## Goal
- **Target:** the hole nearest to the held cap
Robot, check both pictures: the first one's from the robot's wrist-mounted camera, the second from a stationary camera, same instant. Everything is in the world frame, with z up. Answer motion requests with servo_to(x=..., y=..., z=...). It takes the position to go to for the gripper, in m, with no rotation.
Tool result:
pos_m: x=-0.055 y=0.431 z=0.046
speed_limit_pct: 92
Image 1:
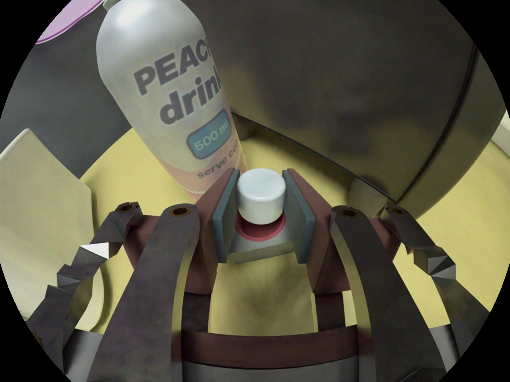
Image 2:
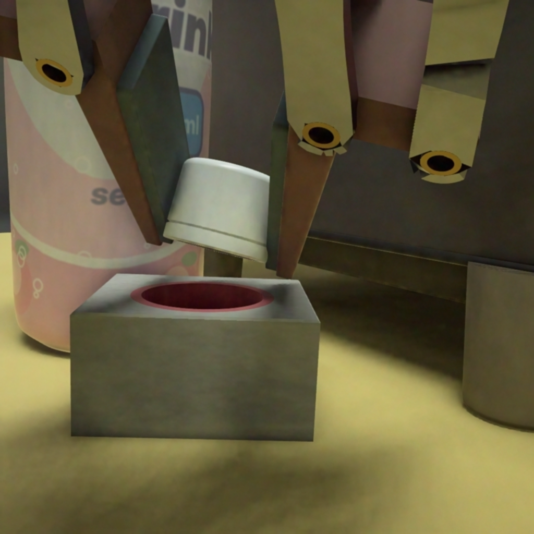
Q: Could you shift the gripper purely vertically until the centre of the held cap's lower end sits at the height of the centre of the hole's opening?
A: servo_to(x=-0.055, y=0.431, z=0.034)
